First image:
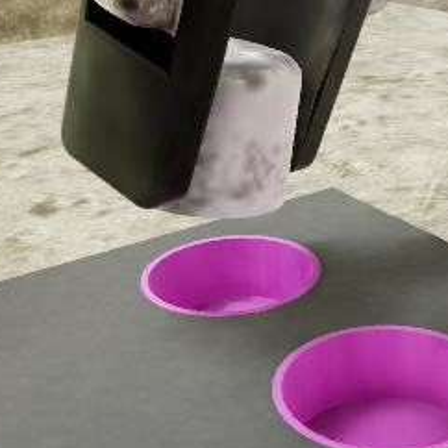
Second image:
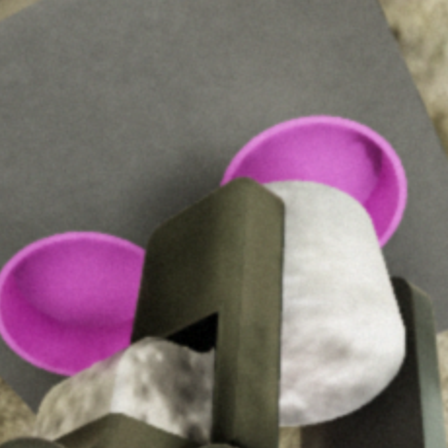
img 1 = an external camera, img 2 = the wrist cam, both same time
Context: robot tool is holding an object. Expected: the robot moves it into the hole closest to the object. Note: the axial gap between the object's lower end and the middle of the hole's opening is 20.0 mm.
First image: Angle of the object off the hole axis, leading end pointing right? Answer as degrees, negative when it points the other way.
-11
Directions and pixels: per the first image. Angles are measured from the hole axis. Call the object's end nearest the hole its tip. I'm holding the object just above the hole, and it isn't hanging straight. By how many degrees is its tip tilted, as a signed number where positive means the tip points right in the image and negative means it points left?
-11°
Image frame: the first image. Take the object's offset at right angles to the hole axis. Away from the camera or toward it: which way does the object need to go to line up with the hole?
away
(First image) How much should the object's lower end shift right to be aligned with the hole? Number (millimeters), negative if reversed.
4
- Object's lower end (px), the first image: [199, 186]
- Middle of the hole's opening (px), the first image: [230, 271]
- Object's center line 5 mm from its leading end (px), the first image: [202, 156]
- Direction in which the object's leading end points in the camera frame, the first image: [-0.14, 0.88, 0.46]
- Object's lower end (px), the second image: [282, 251]
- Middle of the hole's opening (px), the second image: [313, 201]
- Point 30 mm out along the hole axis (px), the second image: [344, 310]
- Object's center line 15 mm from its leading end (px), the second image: [296, 329]
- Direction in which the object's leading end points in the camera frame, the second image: [-0.11, -0.63, 0.77]
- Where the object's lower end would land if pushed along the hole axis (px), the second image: [268, 185]
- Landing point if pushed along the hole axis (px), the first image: [211, 293]
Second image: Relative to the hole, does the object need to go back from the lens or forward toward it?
Back from the lens, 5 mm.
